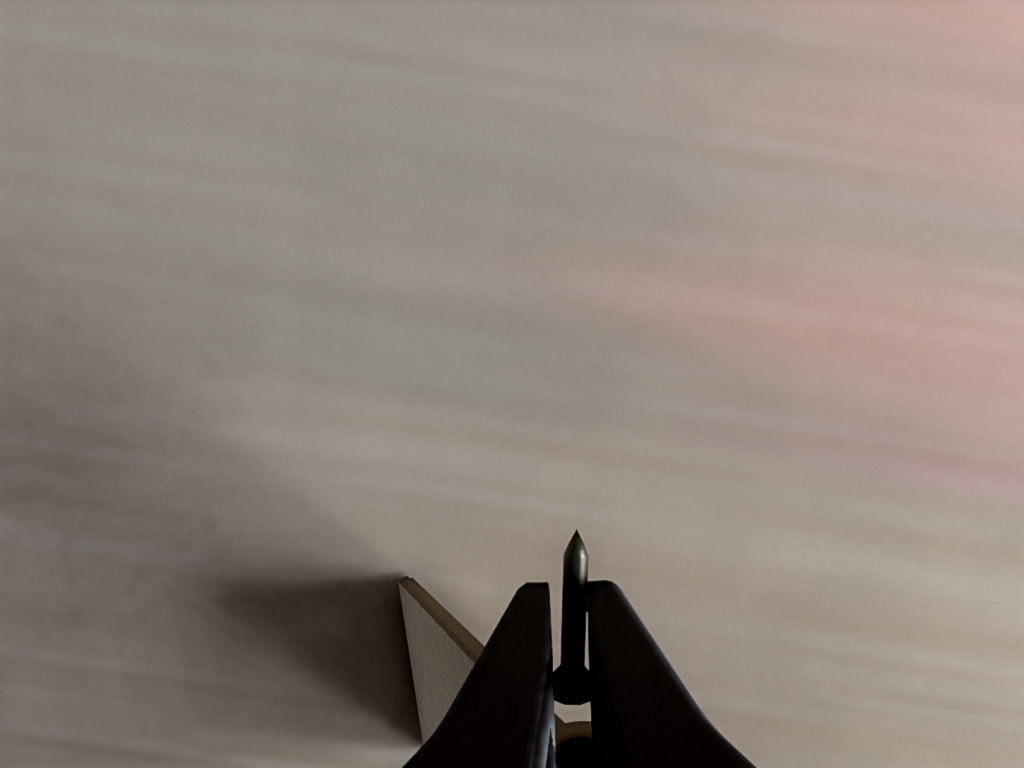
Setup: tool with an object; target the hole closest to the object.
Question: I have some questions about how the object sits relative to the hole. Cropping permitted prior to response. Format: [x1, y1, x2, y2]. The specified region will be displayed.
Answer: [380, 418, 730, 768]
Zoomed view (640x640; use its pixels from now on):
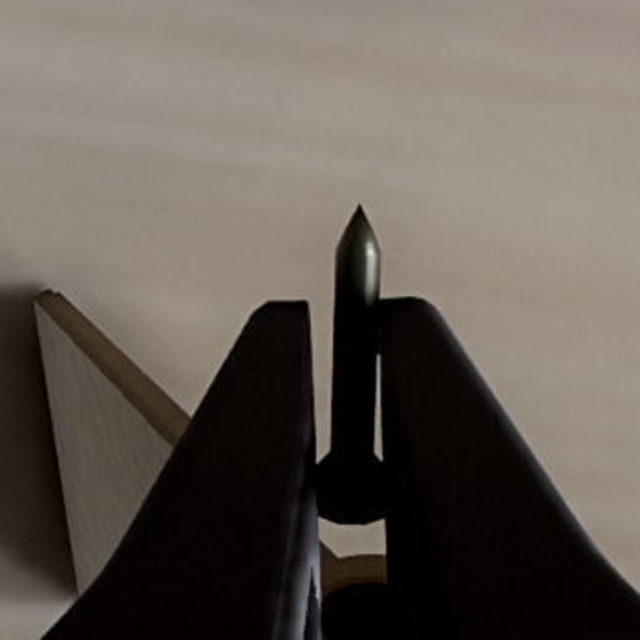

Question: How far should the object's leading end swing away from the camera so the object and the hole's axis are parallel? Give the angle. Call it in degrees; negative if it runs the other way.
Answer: -1

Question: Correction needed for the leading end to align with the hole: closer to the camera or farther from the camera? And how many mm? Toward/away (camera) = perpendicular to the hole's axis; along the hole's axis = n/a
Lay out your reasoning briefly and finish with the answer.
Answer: Leading end at (350, 496), hole at (365, 614)
Gap along the axis ≈ 10.0 mm
Pushed straight in, it lands at (364, 632)
Its miss has a component of 17.9 px closer to the camera
Scale that way ≈ 10.19 px/mm
Offset = 17.9 / 10.19 = 1.8 mm
So: 1.8 mm farther

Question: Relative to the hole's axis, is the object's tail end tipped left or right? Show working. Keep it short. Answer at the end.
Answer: Leading end at (350, 496)
20 mm back along its center line: (359, 203)
If it were straight, that would be at (320, 202)
The difference has a component of 38.5 px right
At about 17.02 px/mm, that's 38.5 / 17.02 = 2.3 mm
Its tail end leans asin(2.3 / 20) = 7° that way, so its leading end points left
So: right
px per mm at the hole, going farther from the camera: 10.0
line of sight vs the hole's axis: 53 deg
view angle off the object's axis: 55 deg
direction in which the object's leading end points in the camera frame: [-0.01, 0.95, 0.30]
